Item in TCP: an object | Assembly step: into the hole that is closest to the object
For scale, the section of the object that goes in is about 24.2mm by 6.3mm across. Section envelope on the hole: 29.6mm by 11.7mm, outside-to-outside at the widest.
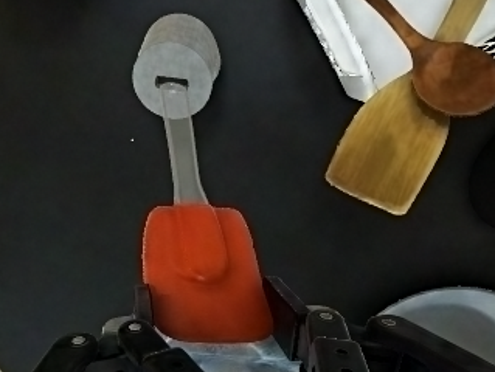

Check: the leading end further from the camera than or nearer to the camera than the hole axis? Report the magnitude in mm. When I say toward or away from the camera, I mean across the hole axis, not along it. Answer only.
0.1 mm nearer

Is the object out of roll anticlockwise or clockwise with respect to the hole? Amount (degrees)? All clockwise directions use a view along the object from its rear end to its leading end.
3 degrees clockwise

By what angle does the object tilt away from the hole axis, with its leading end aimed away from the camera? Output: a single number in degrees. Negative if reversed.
14

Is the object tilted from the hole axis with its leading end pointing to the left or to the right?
left
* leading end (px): [171, 85]
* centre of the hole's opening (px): [171, 84]
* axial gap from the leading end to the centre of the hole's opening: 1.5 mm
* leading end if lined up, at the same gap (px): [171, 85]
